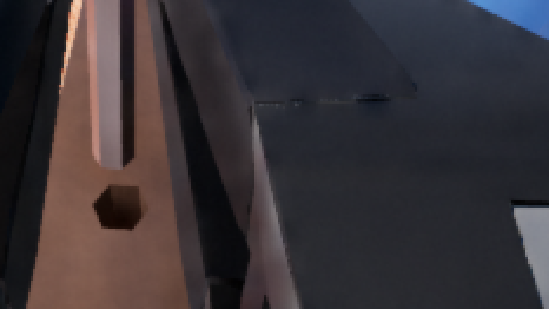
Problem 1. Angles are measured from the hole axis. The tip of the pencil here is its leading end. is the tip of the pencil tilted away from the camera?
no

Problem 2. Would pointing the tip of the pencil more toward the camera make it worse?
Yes

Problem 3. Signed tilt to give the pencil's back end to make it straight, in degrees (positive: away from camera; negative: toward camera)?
-6°

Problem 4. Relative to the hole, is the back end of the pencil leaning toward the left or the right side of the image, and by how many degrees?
Toward the right side, 5 degrees

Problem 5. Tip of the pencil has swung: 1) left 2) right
1

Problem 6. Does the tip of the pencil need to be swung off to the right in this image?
Yes.
